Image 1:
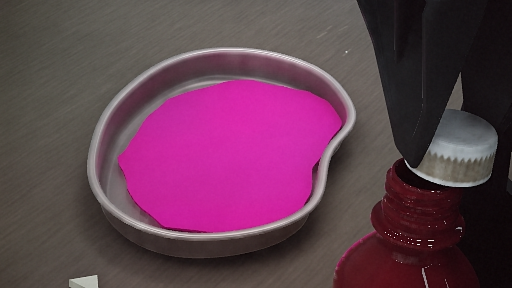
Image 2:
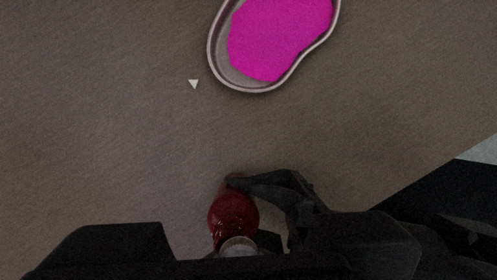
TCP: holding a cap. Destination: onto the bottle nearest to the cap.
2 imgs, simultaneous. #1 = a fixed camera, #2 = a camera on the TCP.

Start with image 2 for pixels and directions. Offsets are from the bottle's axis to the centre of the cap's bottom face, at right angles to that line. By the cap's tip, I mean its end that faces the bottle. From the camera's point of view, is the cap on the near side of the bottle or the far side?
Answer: The far side.
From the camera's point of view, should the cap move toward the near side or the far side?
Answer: Toward the near side.
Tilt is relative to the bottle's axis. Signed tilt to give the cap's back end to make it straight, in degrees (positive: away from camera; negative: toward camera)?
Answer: +2°
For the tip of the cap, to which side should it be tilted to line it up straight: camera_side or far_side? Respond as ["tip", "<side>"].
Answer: ["tip", "camera_side"]
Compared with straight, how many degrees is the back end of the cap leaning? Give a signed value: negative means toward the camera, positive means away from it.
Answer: -2°
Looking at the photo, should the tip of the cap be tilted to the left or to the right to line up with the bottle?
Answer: To the right.
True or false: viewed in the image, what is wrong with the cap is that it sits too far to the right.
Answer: True
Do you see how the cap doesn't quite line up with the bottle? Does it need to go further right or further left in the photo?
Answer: It needs to go further left.
